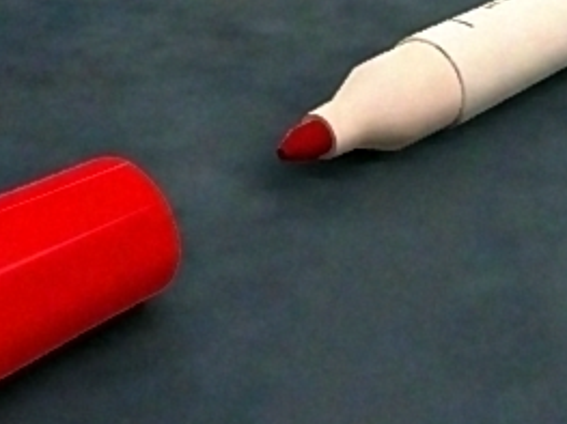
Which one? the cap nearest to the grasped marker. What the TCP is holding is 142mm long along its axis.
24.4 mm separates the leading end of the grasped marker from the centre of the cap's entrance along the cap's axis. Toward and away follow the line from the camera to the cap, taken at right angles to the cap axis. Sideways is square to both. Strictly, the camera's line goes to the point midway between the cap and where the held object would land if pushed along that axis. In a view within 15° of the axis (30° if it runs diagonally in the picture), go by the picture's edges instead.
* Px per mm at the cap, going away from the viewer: 5.6
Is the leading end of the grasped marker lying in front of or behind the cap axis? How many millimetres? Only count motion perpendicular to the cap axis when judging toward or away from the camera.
Behind, 5.4 mm
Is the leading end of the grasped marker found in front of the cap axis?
No
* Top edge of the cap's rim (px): (101, 166)
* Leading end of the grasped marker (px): (281, 154)
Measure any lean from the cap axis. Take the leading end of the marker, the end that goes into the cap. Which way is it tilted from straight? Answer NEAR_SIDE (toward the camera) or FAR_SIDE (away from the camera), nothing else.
FAR_SIDE
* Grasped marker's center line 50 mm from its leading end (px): (529, 35)
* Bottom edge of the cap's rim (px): (157, 281)
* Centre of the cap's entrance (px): (129, 224)
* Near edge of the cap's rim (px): (164, 208)
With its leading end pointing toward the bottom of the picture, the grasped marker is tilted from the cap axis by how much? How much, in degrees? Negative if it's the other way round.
1
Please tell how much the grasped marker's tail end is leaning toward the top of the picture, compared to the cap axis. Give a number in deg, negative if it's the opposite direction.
1
